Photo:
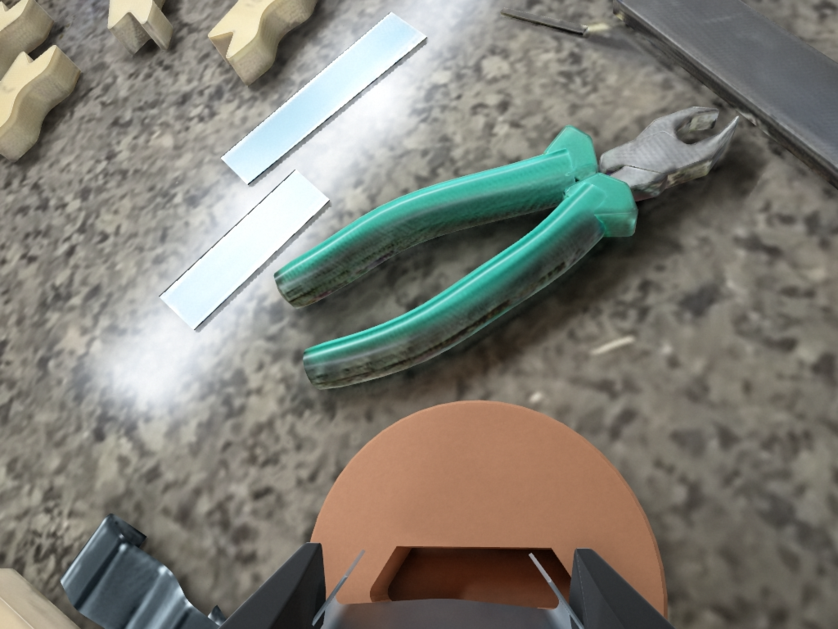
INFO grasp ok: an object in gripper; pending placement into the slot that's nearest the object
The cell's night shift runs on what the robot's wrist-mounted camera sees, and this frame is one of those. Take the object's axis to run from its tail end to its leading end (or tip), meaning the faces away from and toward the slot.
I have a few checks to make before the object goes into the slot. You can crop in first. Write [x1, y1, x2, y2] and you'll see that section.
[260, 189, 700, 629]
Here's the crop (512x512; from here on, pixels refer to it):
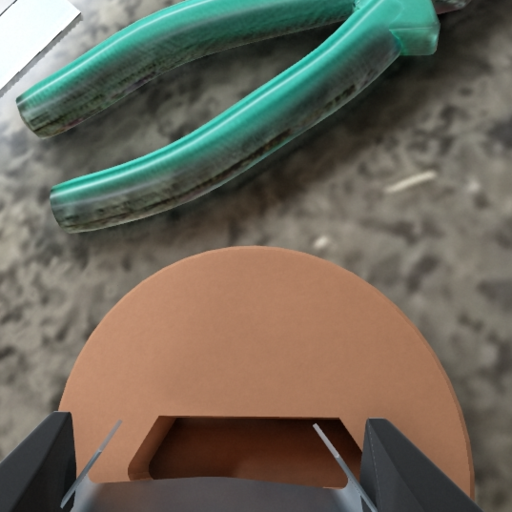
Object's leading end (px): [216, 455]
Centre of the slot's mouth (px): [246, 452]
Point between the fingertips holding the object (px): [217, 446]
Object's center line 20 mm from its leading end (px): [217, 489]
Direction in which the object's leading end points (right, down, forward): [0.04, 0.20, 0.98]

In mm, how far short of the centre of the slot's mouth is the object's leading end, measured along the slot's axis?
Unclear when looking along the axis: probably 7 to 22 mm. A look from the side would settle it.
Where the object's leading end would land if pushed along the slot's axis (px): [232, 454]
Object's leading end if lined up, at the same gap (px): [232, 453]

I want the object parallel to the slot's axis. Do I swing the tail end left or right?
Left

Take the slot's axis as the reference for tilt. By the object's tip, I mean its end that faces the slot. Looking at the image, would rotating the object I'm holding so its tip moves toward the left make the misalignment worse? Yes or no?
Yes

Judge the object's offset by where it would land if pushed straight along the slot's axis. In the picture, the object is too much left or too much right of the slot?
Too much left

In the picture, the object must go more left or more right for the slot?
More right

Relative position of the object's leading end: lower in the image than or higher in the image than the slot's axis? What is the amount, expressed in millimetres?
Lower, 0.4 mm

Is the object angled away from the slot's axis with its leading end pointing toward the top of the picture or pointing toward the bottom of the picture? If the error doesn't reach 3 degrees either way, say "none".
Up

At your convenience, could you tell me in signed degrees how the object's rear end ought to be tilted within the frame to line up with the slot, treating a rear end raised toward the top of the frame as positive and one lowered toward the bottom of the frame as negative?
+12°
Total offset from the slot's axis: 2.9 mm
